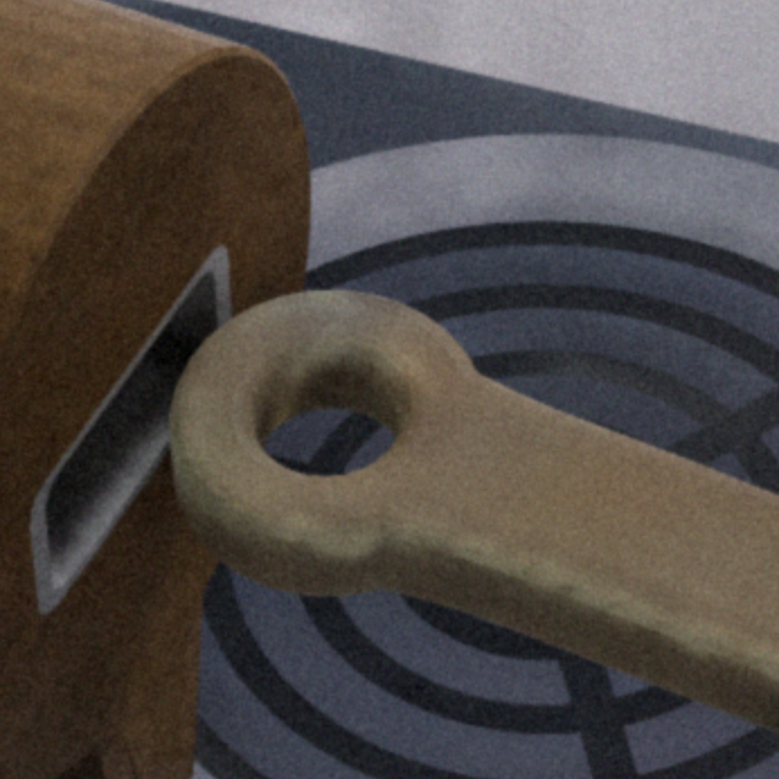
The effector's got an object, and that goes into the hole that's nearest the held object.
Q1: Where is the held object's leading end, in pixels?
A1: (189, 385)

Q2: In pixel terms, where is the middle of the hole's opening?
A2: (134, 428)

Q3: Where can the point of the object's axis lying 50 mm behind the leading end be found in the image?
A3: (709, 597)

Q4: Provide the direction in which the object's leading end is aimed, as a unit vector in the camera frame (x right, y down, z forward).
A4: [-0.86, -0.37, 0.34]

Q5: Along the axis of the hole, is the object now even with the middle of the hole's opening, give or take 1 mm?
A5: yes

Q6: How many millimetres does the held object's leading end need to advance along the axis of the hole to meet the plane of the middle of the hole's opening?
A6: 0.8 mm

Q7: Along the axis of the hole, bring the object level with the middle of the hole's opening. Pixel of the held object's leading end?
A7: (181, 383)

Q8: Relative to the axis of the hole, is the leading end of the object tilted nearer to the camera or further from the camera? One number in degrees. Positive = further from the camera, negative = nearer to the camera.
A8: -3

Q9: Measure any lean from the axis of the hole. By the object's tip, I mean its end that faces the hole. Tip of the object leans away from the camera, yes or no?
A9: No

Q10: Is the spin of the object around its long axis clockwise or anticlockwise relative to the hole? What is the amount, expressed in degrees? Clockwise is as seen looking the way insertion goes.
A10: anticlockwise, 7 degrees

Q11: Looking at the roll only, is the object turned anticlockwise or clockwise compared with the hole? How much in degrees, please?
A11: anticlockwise, 7 degrees

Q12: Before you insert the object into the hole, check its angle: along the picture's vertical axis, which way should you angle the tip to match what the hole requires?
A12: Down

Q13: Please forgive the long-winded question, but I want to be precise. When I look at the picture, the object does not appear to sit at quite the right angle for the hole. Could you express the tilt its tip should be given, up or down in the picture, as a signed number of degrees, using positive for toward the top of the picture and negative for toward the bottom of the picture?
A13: -3°

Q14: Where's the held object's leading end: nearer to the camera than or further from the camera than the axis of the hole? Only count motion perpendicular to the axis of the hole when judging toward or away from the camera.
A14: further

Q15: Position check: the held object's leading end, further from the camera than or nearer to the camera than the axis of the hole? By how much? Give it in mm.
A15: further, 7.1 mm
